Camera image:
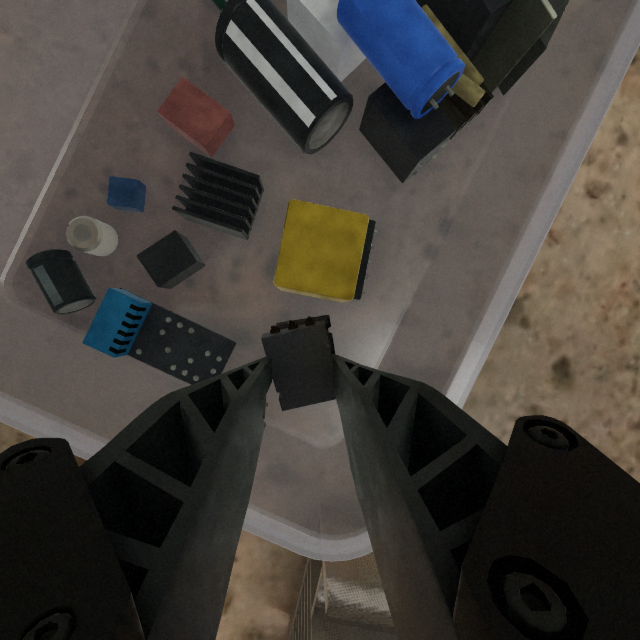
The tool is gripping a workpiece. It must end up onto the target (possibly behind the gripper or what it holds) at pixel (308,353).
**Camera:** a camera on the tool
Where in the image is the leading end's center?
(302, 363)
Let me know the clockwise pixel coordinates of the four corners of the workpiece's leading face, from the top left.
(262, 333), (323, 319), (339, 390), (282, 403)
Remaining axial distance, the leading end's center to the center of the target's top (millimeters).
Hard to tell from nearly end-on: about 9 to 21 mm. A side view would settle it.
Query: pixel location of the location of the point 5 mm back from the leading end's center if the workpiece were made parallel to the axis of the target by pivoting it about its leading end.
(302, 365)
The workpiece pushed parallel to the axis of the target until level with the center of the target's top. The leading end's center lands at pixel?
(303, 357)
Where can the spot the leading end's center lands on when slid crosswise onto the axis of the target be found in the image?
(308, 358)
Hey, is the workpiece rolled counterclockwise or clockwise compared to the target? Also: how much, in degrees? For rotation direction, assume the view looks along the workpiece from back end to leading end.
4° counterclockwise
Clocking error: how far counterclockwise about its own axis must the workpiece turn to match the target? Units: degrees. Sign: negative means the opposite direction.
-4
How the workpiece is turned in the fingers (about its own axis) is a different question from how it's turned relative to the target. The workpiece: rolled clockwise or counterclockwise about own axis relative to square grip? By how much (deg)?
12° counterclockwise
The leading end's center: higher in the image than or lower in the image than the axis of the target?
Lower
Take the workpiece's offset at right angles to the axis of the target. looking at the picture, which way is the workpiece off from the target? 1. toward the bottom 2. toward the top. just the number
1
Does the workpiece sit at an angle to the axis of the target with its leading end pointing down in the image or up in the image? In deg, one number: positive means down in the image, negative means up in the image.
-15
